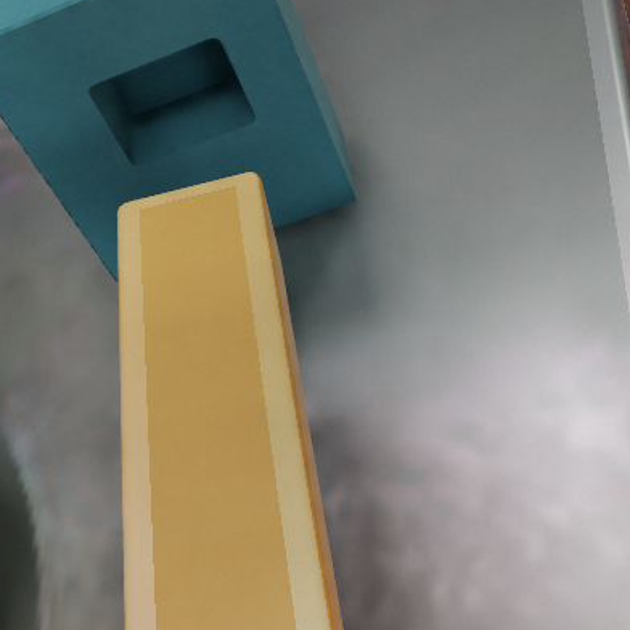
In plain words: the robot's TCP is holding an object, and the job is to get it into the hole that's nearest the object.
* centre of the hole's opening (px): (173, 105)
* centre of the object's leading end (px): (199, 231)
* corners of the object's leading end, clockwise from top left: (115, 201), (256, 165), (279, 260), (147, 292)
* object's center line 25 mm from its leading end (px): (208, 320)
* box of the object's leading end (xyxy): [115, 165, 279, 292]
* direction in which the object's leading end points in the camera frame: [-0.04, -0.75, 0.66]
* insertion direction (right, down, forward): [-0.06, -0.86, 0.51]
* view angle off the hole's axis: 40°
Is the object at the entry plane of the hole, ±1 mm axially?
no
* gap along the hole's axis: 33.7 mm
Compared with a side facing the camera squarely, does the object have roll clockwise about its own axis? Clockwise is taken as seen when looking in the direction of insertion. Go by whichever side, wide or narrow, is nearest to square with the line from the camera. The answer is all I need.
no
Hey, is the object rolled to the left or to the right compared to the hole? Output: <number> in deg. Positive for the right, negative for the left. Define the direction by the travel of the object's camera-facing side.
+9
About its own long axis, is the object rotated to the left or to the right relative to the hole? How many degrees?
9° right
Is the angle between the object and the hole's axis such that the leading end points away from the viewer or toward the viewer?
away
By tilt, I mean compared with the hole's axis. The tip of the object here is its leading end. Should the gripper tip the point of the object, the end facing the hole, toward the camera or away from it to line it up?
Toward the camera
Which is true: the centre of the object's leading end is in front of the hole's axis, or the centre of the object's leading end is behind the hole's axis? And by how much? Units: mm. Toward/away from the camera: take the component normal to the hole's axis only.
0.0 mm
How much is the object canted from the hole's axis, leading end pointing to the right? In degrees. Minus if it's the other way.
0
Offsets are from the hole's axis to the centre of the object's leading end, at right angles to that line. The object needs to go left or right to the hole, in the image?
Left
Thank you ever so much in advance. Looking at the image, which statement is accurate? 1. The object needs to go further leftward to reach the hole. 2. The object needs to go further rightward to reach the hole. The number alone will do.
1
